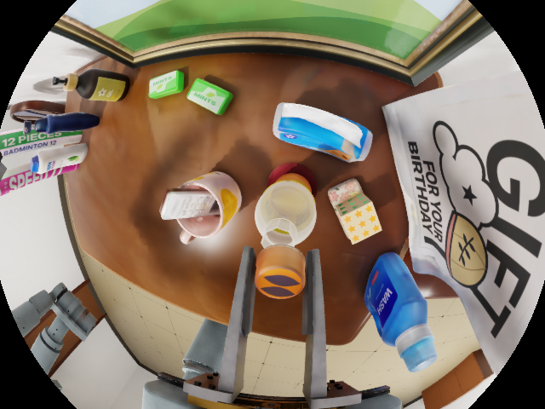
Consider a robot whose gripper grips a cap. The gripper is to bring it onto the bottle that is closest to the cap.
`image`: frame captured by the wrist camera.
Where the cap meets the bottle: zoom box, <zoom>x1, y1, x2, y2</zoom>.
<zoom>230, 210, 330, 310</zoom>
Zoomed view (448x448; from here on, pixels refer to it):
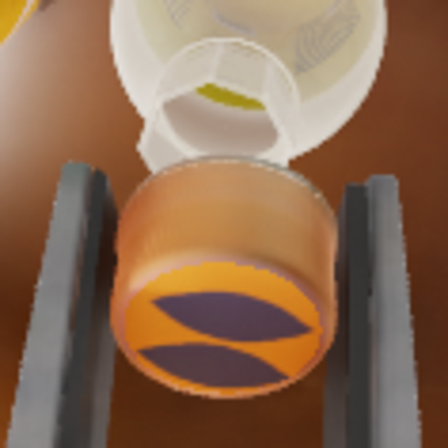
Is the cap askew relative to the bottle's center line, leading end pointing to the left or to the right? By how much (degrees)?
left, 6 degrees
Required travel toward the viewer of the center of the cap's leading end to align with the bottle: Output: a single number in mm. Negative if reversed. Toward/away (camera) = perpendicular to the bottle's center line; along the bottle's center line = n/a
1
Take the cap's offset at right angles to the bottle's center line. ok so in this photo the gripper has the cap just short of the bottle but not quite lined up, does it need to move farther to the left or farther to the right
farther to the left
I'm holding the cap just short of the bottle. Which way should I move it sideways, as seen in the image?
Left.
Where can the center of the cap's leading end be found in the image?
(227, 239)
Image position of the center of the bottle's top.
(214, 147)
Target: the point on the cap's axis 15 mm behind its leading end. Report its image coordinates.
(223, 308)
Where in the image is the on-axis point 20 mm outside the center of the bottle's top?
(198, 208)
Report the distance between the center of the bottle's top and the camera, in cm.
15.7 cm
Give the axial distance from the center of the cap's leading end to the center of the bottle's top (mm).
25 mm
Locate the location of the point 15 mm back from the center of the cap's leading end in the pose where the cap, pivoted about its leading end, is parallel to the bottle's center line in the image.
(215, 299)
